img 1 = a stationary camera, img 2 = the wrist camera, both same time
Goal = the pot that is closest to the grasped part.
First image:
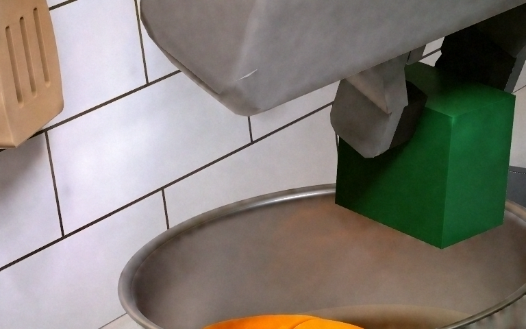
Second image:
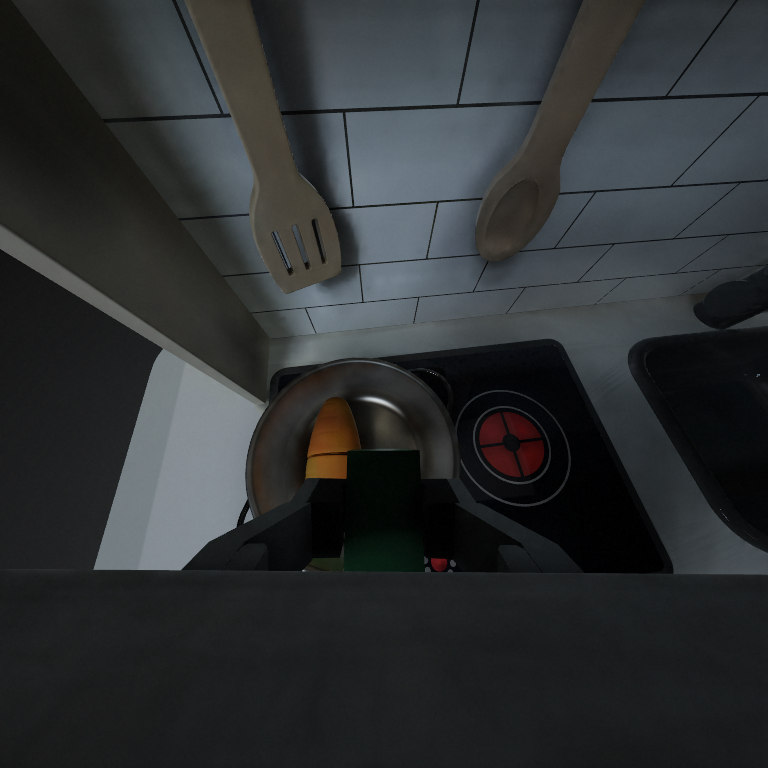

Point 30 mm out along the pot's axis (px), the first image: [322, 156]
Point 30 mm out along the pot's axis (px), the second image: [346, 441]
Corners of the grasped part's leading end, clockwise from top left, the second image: [352, 449], [402, 448], [404, 533], [349, 536]
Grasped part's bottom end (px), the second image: [377, 490]
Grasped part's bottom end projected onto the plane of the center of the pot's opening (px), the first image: [422, 255]
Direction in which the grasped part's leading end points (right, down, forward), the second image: [-0.09, 0.25, 0.96]
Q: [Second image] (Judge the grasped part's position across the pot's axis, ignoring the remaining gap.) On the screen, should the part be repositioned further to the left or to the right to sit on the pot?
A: It should be repositioned further to the left.
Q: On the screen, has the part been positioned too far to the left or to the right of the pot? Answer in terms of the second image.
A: It has been positioned too far to the right.
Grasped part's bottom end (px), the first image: [418, 213]
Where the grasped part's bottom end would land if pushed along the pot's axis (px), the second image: [378, 489]
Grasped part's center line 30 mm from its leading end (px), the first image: [426, 110]
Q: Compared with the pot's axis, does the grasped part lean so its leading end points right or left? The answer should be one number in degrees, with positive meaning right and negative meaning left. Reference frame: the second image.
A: -5
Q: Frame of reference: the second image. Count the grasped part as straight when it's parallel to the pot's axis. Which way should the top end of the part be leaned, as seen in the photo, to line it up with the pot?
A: Left
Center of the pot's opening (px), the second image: [354, 449]
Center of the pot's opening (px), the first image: [333, 257]
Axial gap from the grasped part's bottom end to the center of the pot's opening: 12 mm
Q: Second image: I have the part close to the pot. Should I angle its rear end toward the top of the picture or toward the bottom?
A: Top
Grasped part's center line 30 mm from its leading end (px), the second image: [382, 505]
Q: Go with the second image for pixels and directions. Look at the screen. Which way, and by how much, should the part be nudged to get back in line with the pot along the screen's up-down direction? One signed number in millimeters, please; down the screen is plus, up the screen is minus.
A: -21 mm
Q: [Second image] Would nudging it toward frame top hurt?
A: No
